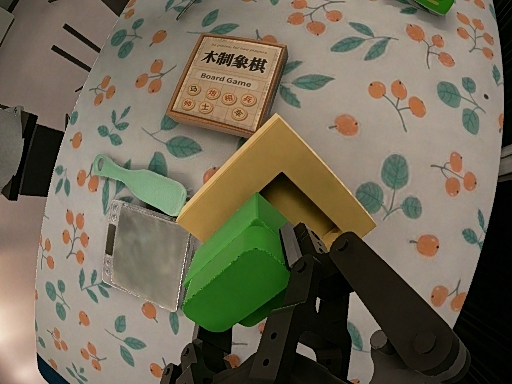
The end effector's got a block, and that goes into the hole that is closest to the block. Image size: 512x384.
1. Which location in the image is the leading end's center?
(258, 251)

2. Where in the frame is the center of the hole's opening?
(279, 234)

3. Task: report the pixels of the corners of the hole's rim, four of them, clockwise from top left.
(212, 233), (281, 171), (343, 232), (277, 281)

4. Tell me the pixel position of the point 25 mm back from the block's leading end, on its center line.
(258, 273)

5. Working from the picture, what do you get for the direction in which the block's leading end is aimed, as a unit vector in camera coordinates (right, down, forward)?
[0.00, -0.32, 0.95]

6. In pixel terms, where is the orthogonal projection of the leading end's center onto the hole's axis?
(280, 242)

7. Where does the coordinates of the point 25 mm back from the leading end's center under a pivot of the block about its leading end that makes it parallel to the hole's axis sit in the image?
(258, 277)

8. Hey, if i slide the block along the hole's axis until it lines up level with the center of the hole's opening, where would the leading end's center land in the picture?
(258, 243)

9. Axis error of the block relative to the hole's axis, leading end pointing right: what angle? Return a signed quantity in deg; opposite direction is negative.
-1

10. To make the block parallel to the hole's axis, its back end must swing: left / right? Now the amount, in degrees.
1° left

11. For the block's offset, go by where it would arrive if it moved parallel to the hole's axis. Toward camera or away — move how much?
7.3 mm toward the camera.

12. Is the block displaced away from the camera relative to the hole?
Yes

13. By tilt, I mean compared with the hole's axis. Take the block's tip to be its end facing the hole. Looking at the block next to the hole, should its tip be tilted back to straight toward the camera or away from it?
Its tip should be tilted back toward the camera.

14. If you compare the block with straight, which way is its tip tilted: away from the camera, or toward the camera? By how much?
Away from the camera, 7 degrees

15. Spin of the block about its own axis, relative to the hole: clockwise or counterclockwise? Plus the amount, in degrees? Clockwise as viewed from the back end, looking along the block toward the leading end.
1° counterclockwise

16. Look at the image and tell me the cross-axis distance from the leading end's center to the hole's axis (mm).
17.2
